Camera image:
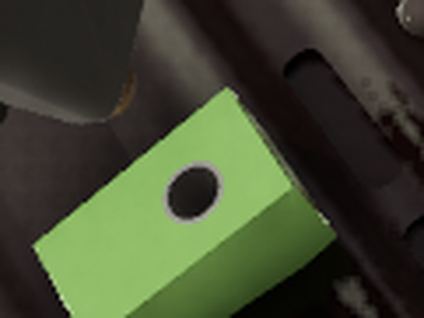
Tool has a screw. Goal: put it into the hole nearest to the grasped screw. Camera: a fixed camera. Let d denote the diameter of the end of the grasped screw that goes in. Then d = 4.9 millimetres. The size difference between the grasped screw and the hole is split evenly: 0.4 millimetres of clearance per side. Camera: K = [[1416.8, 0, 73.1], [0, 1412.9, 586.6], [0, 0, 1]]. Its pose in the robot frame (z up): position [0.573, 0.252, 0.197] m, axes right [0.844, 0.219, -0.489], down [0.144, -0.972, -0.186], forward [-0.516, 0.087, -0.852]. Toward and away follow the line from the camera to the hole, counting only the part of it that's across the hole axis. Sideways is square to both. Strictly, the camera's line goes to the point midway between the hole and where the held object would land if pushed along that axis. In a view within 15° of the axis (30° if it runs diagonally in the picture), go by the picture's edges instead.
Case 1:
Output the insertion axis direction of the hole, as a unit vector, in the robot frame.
[0.00, 0.00, -1.00]

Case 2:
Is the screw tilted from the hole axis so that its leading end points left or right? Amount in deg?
Unclear from this view: somewhere between 18° left and 10° right. A closer look or another angle would help.

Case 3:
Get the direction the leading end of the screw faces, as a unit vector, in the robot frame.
[0.01, 0.08, -1.00]

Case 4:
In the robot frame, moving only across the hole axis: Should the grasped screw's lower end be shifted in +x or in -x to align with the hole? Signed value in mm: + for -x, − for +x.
0.0

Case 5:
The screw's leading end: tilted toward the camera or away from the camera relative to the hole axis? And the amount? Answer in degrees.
Unclear from this view: probably between 8° toward and 20° away. A closer look or another angle would help.

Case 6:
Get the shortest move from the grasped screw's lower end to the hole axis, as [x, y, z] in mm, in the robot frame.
[0.0, -1.7, 0.0]

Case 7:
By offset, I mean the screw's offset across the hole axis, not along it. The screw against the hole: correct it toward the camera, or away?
toward the camera

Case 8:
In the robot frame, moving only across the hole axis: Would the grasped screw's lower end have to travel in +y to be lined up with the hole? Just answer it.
No

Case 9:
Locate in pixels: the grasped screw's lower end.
(115, 92)

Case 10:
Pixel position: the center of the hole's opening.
(192, 192)

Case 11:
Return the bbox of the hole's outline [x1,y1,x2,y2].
[167, 165, 219, 219]

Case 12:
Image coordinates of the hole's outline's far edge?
(176, 176)

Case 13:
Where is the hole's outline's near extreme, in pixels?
(209, 209)

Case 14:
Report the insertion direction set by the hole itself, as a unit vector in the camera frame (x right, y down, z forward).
[0.49, 0.19, 0.85]

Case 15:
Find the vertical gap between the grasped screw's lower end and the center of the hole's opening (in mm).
17.5 mm

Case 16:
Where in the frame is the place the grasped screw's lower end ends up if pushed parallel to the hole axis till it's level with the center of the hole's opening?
(196, 176)

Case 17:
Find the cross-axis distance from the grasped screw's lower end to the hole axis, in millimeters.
1.7 mm
